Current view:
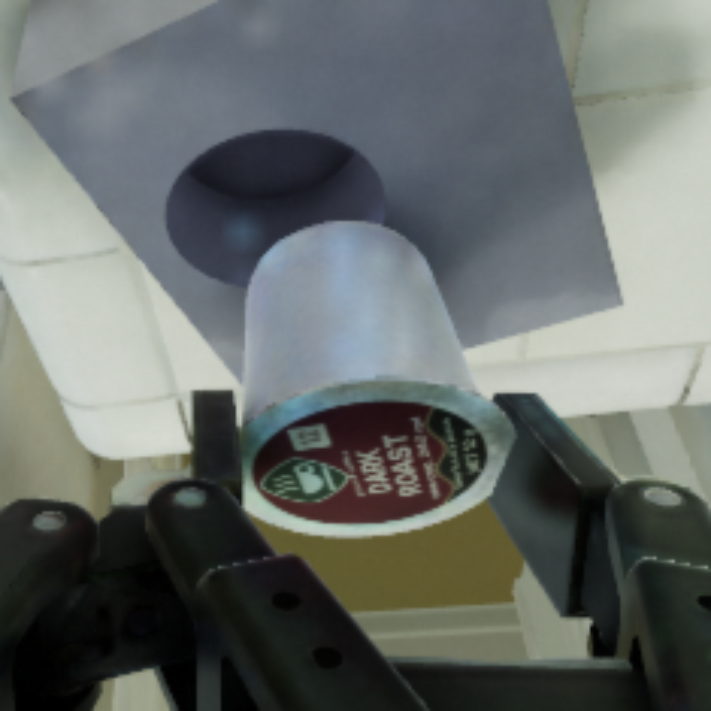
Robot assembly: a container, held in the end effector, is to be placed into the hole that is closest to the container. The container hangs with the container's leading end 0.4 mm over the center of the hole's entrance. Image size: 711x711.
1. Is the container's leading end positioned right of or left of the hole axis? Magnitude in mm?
10.7 mm right
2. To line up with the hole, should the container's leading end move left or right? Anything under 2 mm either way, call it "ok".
Left
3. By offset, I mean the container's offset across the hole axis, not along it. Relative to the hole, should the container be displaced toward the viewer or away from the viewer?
Toward the viewer
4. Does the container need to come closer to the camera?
Yes.
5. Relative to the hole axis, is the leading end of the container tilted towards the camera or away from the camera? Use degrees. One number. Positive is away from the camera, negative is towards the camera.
1
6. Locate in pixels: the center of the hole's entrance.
(274, 216)
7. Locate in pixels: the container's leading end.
(335, 278)
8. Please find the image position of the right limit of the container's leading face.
(421, 267)
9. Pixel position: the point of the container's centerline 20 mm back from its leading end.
(348, 352)
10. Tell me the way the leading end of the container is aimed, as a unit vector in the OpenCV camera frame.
[0.01, -0.73, 0.69]
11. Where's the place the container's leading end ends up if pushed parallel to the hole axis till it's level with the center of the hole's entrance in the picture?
(335, 276)
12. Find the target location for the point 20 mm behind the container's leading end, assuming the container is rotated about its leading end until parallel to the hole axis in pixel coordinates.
(347, 353)
